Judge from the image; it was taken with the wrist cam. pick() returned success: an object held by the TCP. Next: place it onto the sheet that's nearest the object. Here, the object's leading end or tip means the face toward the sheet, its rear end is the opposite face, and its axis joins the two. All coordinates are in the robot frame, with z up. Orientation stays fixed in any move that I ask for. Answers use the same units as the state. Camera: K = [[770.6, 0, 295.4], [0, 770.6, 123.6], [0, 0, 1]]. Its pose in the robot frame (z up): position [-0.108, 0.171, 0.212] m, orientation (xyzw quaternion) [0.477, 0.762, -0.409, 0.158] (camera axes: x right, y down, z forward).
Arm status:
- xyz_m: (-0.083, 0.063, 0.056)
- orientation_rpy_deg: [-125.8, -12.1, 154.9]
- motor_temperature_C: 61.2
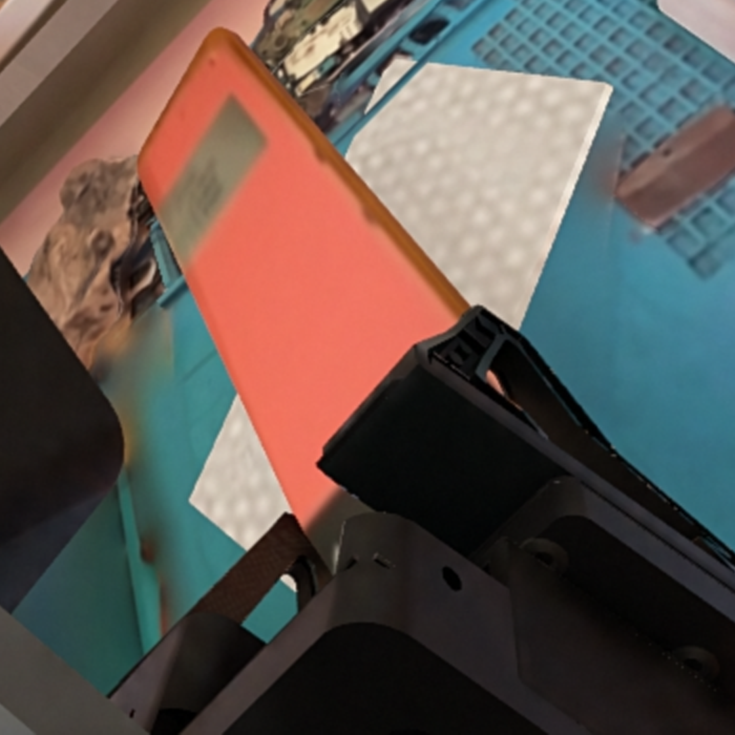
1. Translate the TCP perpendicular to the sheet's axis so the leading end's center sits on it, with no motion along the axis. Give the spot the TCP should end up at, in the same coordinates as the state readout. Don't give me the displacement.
(-0.091, 0.054, 0.056)
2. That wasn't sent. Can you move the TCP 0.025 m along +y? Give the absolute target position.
(-0.083, 0.088, 0.056)
